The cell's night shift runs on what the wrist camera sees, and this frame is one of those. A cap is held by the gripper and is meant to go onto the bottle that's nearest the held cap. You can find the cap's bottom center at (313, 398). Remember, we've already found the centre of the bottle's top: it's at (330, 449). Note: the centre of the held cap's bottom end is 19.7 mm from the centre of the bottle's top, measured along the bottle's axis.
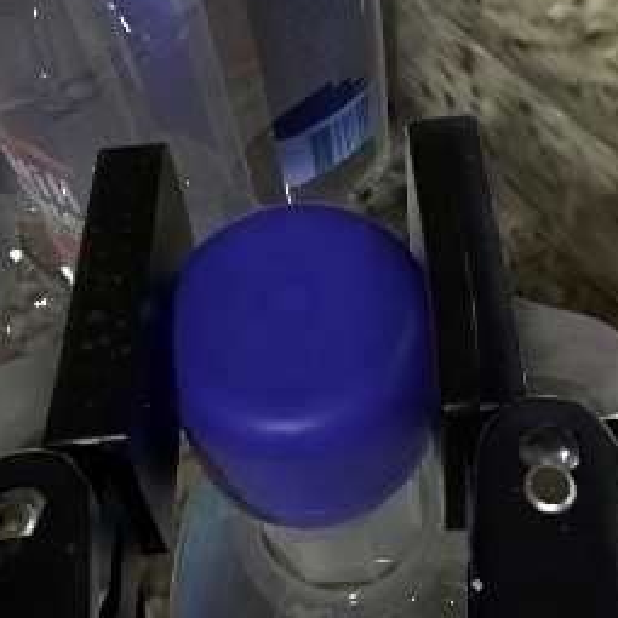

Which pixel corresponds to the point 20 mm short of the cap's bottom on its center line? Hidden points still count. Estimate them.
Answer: (291, 304)
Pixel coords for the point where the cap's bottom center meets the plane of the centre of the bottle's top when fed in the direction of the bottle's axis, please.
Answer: (329, 462)
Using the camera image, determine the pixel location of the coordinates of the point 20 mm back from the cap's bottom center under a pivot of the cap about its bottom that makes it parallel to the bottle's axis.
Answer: (292, 314)
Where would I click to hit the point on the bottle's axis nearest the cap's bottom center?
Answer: (314, 384)
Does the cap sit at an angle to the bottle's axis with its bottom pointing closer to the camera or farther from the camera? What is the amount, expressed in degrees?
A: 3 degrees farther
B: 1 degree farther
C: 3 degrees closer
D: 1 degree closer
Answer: C
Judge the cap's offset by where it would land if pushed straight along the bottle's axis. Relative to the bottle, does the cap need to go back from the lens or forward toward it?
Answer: Back from the lens, 1.5 mm.
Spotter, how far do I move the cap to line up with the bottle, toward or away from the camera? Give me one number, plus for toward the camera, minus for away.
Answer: -1.5 mm
